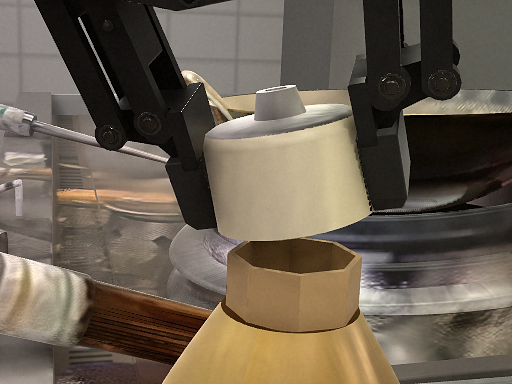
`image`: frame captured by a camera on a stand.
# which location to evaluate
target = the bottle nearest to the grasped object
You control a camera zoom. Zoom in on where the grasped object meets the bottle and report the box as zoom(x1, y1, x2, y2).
zoom(180, 60, 440, 320)
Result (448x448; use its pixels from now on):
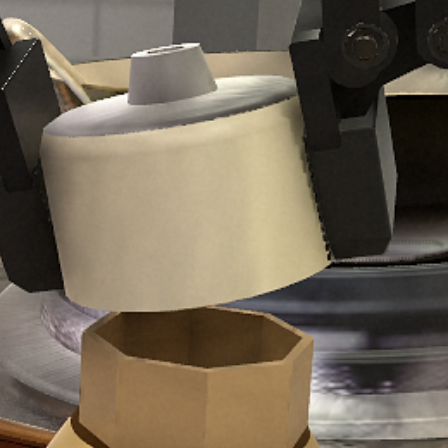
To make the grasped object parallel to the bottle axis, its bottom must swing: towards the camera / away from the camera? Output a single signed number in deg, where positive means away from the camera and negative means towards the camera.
-1
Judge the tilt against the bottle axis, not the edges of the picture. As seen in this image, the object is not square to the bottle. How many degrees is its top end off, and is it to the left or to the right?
12 degrees, to the left
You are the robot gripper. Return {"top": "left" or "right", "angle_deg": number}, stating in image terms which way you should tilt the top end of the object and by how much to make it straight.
{"top": "right", "angle_deg": 12}
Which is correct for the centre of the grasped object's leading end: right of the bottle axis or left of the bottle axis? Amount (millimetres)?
0.1 mm right
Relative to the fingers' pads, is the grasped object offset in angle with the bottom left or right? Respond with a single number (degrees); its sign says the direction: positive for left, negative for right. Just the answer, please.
1
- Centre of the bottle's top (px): [198, 334]
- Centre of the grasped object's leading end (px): [202, 276]
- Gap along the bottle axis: 8.3 mm
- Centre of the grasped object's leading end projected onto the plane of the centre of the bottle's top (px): [199, 335]
